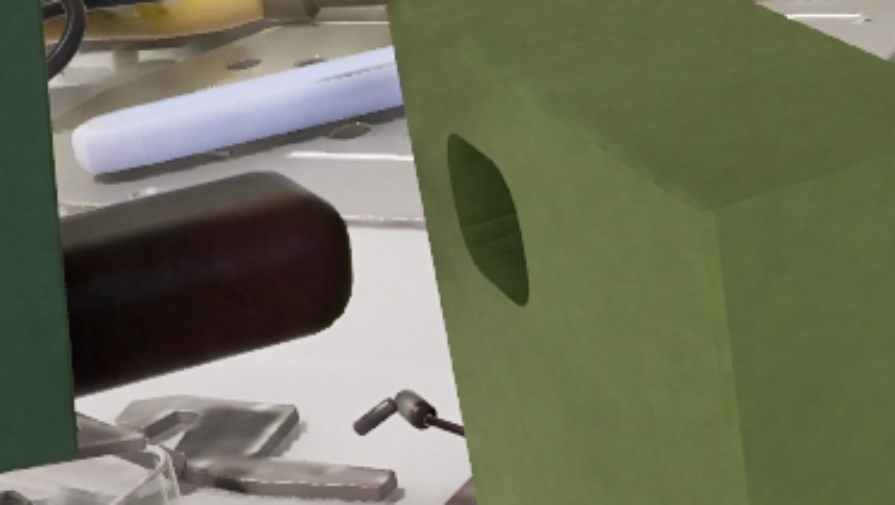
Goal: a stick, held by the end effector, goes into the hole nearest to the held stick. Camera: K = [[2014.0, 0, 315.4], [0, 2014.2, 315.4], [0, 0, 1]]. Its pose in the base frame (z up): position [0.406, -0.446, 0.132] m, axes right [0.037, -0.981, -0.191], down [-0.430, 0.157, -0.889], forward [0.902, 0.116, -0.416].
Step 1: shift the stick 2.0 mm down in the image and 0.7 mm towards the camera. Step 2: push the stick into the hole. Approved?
Not yet. Tilt the stick's back end 3° down in the image and 9° away from the camera, pivoting on its leading end. Then make that move, and slide it straight in.
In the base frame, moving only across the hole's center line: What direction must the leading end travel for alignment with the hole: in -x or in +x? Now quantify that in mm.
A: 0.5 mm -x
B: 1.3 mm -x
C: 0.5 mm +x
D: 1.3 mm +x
B
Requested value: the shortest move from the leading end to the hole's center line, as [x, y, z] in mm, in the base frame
[-1.3, -0.5, -1.5]
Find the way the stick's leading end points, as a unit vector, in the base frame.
[0.46, -0.88, -0.11]
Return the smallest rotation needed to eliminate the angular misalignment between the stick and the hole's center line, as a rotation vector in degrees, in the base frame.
[-6, -2, -7]
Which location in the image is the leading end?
(329, 239)
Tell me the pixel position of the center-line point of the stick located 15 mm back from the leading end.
(137, 288)
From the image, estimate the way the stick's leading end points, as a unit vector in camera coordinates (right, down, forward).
[0.90, -0.24, 0.36]
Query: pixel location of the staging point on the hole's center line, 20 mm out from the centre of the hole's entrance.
(231, 298)
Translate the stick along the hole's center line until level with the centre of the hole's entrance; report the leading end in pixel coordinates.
(476, 194)
